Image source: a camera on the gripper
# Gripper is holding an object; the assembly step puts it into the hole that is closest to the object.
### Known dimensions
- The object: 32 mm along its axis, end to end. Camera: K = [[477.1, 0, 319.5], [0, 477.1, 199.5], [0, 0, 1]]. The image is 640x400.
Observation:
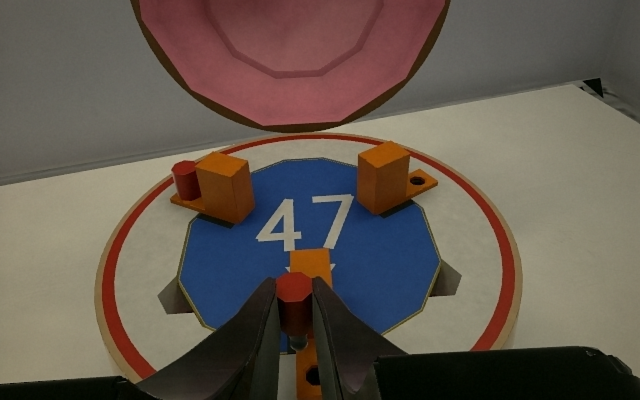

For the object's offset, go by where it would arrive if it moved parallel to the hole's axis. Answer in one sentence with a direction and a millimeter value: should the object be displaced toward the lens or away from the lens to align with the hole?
It should be displaced 6 mm toward the lens.
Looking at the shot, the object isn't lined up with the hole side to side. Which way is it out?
Left
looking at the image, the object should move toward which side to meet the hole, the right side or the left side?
the right side
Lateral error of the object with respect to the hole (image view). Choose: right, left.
Left
